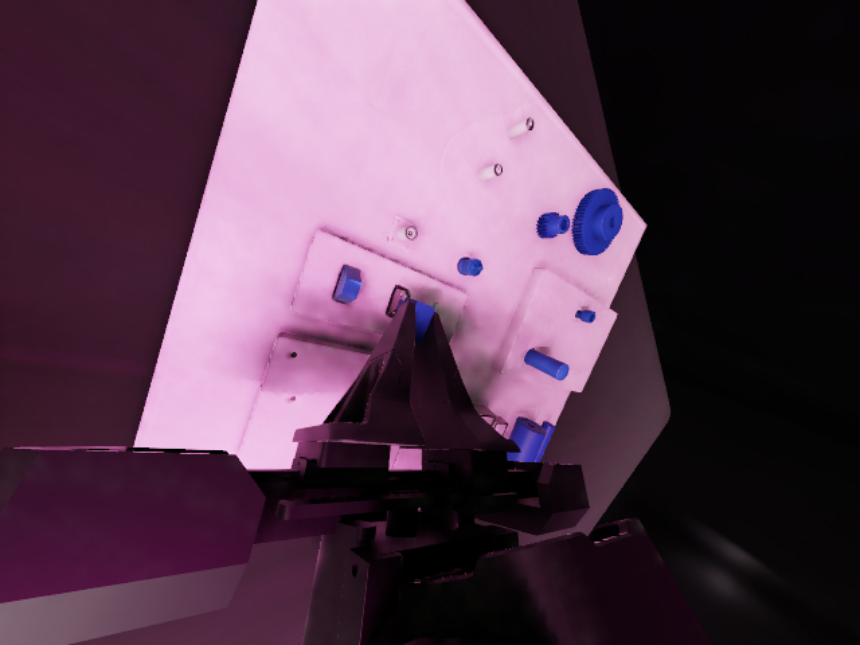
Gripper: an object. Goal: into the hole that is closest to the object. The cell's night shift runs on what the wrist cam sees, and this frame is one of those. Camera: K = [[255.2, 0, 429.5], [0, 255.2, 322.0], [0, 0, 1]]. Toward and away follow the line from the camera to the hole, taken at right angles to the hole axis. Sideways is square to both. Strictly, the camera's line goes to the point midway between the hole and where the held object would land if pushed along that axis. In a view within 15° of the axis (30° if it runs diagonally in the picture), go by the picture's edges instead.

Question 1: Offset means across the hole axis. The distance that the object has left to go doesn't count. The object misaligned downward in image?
Yes

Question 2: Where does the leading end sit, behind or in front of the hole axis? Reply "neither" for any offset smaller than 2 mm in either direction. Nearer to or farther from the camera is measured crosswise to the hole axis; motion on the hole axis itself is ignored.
in front

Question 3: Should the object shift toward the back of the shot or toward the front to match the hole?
Toward the back
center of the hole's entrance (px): (398,302)
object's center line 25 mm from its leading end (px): (418,322)
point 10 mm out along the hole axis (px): (404,305)
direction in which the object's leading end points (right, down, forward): [-0.48, -0.22, 0.85]
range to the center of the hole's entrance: 17.9 cm
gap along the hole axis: 19 mm
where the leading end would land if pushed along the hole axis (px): (390,306)
